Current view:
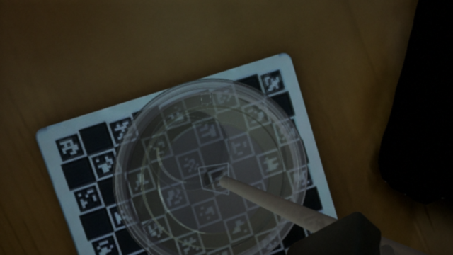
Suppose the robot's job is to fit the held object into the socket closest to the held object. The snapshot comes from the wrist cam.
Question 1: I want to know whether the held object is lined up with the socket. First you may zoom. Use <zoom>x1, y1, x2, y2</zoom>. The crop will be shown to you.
<zoom>180, 140, 280, 240</zoom>
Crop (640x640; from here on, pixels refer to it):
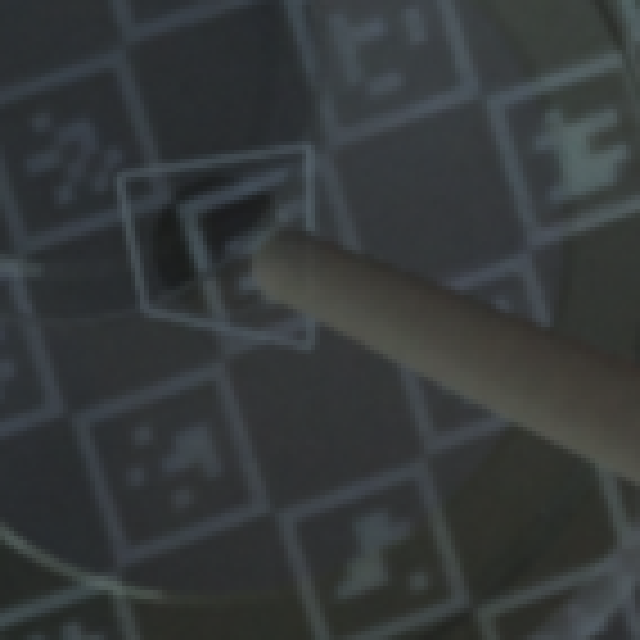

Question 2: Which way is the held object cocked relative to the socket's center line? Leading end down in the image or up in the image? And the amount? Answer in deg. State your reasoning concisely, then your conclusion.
Leading end at (289, 265)
50 mm back along its center line: (465, 344)
If it were straight, that would be at (412, 407)
The difference has a component of 60.1 px up in the image
At about 15.74 px/mm, that's 60.1 / 15.74 = 3.8 mm
Its rear end leans asin(3.8 / 50) = 4° that way, so its leading end points down in the image
Answer: down, 4°

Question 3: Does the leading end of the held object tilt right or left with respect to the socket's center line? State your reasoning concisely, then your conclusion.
Leading end at (289, 265)
50 mm back along its center line: (465, 344)
If it were straight, that would be at (412, 407)
The difference has a component of 53.6 px right
At about 15.51 px/mm, that's 53.6 / 15.51 = 3.5 mm
Its rear end leans asin(3.5 / 50) = 4° that way, so its leading end points left
Answer: left

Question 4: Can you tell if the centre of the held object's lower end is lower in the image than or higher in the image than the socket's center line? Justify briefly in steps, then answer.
Leading end at (289, 265), socket at (241, 244)
Gap along the axis ≈ 2.5 mm
Pushed straight in, it lands at (284, 259)
Its miss has a component of 16.6 px down in the image
Scale that way ≈ 12.42 px/mm
Offset = 16.6 / 12.42 = 1.3 mm
Answer: lower

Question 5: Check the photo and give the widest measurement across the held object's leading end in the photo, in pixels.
77 px

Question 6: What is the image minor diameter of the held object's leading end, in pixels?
73 px

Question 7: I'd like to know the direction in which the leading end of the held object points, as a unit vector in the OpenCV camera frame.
[-0.23, 0.01, 0.97]
